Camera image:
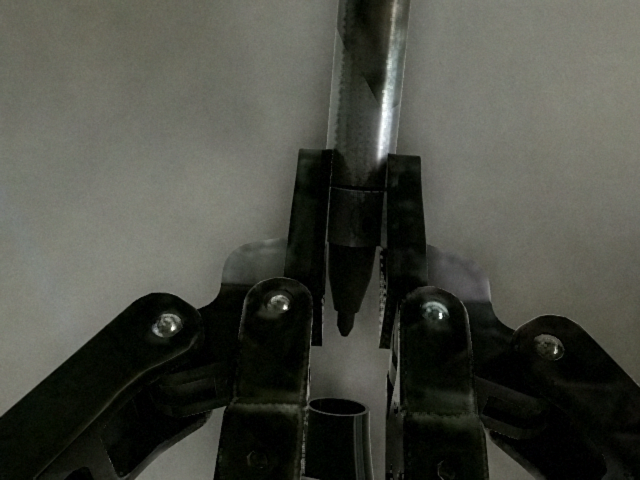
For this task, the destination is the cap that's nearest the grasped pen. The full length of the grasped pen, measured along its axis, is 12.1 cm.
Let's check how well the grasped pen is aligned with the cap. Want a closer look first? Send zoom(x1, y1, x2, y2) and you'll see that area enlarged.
zoom(200, 200, 480, 480)
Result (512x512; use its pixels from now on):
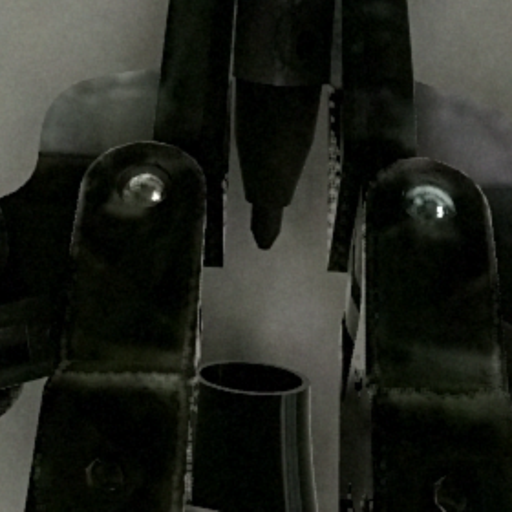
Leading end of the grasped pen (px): [263, 249]
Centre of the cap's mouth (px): [251, 377]
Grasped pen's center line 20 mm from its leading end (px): [277, 100]
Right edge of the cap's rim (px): [303, 382]
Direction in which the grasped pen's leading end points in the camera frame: [-0.08, 0.97, 0.23]
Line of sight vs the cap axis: 75°
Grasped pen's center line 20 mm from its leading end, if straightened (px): [276, 95]

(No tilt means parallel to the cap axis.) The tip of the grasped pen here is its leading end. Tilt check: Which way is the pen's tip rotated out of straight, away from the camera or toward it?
The tip is rotated 11° away from the camera.

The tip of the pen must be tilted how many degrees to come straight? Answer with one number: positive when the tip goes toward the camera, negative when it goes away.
+11°

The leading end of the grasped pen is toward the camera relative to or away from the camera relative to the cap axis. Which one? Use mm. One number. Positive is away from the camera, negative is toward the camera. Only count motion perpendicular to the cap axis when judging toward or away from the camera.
-3

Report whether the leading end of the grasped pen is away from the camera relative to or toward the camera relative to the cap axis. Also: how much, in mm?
3 mm toward

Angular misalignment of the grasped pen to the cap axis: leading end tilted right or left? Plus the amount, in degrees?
0°

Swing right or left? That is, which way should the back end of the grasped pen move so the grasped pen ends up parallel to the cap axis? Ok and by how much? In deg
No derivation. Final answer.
0°
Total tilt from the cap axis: 11°
